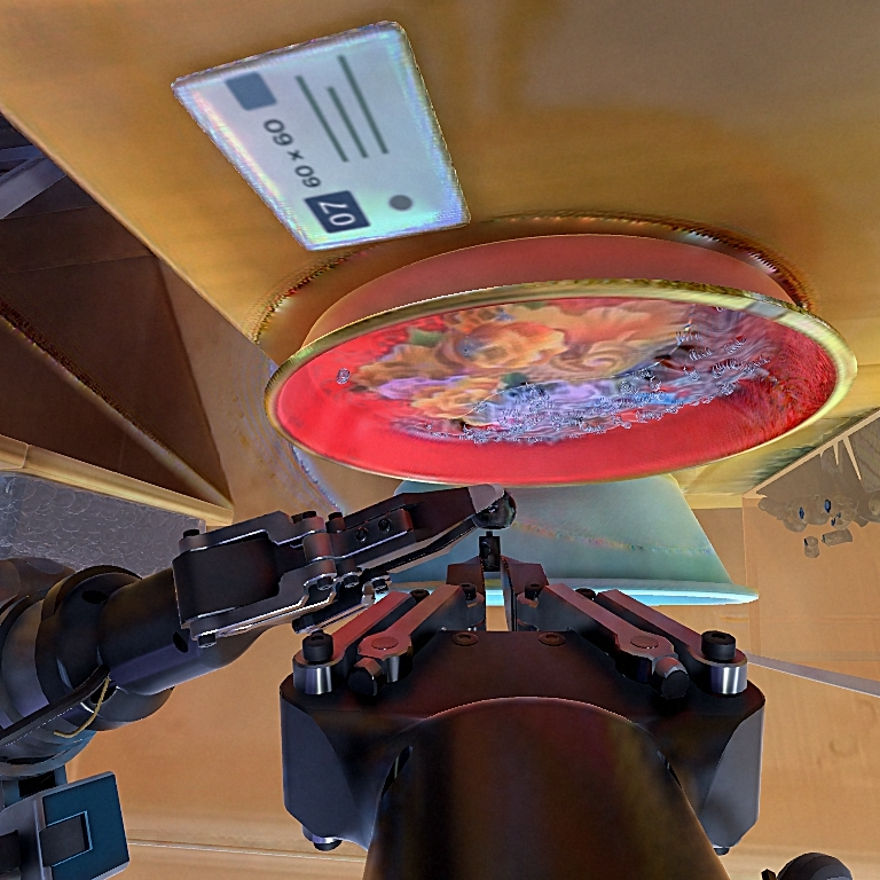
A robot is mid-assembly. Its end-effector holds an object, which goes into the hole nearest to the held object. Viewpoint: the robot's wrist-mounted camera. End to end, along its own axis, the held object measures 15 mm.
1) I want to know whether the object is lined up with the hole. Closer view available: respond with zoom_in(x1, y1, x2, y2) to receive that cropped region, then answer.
zoom_in(430, 490, 550, 610)
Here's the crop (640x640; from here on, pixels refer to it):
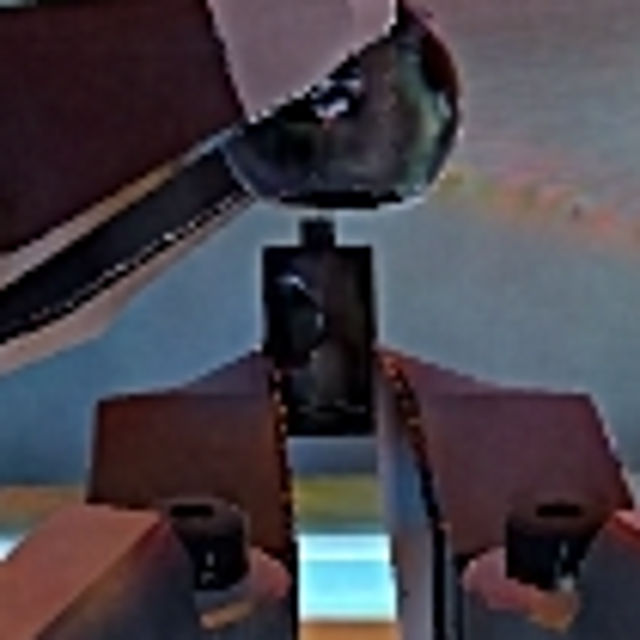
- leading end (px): (316, 218)
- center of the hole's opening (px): (340, 199)
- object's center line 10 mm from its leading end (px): (321, 359)
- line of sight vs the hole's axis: 82 degrees
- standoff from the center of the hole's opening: 1 mm
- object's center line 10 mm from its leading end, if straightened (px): (320, 358)
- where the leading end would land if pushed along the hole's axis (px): (316, 204)
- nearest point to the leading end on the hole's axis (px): (340, 213)

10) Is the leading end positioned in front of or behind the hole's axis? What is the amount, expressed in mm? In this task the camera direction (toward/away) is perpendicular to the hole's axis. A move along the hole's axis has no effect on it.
Unclear from this view: somewhere between 5 mm in front and 8 mm behind. I'd look again from closer, or from another side.

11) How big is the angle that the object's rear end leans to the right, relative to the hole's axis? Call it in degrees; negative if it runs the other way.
0
